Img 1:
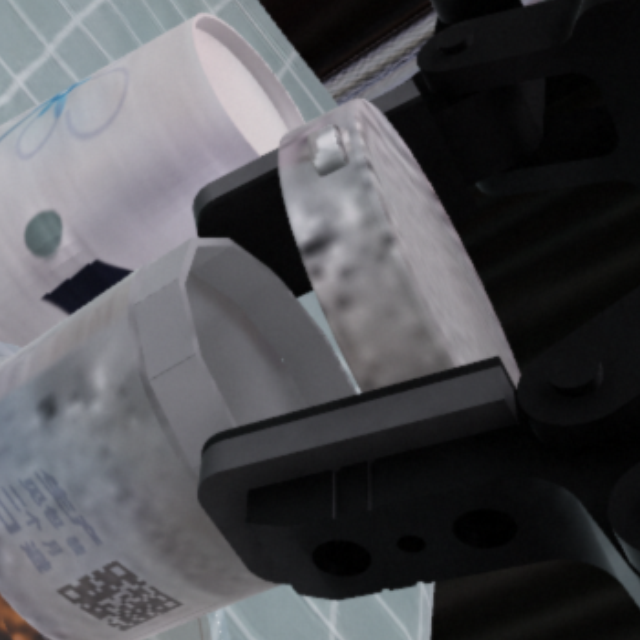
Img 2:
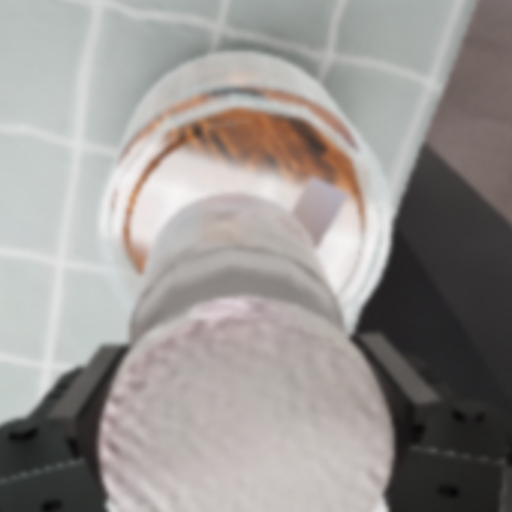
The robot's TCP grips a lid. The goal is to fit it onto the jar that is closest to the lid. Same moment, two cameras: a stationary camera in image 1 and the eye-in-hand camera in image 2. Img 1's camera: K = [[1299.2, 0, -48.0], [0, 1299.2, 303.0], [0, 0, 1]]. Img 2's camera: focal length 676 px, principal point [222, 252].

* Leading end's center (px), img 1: [375, 316]
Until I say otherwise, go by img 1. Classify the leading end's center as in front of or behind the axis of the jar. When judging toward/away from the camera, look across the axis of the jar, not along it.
In front
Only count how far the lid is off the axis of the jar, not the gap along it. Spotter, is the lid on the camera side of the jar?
Yes
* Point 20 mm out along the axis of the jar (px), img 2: [242, 425]
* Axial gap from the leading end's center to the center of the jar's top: 16 mm
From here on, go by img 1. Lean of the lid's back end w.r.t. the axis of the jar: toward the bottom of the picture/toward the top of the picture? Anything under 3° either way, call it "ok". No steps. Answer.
Down
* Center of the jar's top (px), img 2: [238, 365]
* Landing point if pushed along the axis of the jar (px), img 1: [274, 371]
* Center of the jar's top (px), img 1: [288, 382]
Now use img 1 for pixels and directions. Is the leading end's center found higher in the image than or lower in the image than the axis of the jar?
Higher
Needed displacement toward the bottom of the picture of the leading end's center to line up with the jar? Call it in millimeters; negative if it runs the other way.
2
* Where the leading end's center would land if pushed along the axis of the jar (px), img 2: [240, 376]
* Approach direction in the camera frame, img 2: [-0.02, -0.42, 0.91]
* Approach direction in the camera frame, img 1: [-0.70, 0.48, 0.53]
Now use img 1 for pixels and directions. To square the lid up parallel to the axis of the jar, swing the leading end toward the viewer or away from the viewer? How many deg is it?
6° away
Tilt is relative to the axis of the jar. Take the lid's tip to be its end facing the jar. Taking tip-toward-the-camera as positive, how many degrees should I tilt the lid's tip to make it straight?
-6 degrees
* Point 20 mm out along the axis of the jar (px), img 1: [413, 314]
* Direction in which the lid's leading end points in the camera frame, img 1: [-0.80, 0.40, 0.46]
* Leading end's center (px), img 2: [244, 424]
